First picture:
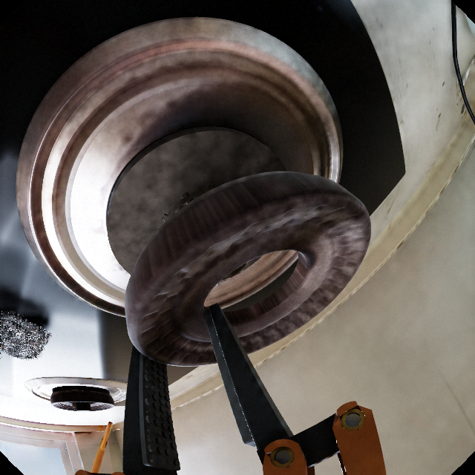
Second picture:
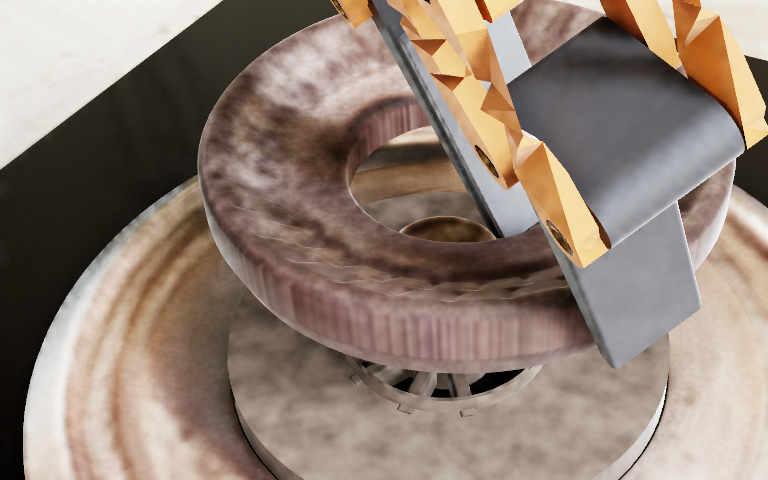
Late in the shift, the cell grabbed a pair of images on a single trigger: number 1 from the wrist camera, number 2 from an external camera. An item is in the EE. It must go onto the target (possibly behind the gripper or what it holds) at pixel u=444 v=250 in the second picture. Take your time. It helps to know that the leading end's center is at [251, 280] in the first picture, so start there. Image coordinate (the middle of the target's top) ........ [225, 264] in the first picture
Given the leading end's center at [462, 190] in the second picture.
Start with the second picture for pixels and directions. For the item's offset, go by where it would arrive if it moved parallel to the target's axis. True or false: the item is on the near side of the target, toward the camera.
False
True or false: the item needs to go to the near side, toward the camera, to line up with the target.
True
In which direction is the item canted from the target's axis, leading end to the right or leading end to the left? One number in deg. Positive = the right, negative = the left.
0
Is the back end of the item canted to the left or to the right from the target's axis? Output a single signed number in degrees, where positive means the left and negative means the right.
0
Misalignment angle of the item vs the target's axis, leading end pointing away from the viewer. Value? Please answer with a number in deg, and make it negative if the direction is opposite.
1
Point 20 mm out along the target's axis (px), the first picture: [243, 297]
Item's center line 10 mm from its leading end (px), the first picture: [260, 296]
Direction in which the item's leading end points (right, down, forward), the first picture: [-0.39, -0.63, 0.67]
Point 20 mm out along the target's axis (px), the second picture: [442, 184]
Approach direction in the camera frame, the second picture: [0.05, 0.74, 0.67]
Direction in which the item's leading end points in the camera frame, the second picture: [0.06, 0.74, 0.67]
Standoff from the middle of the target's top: 8.8 mm
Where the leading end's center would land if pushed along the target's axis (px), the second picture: [462, 217]
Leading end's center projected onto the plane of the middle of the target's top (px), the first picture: [244, 267]
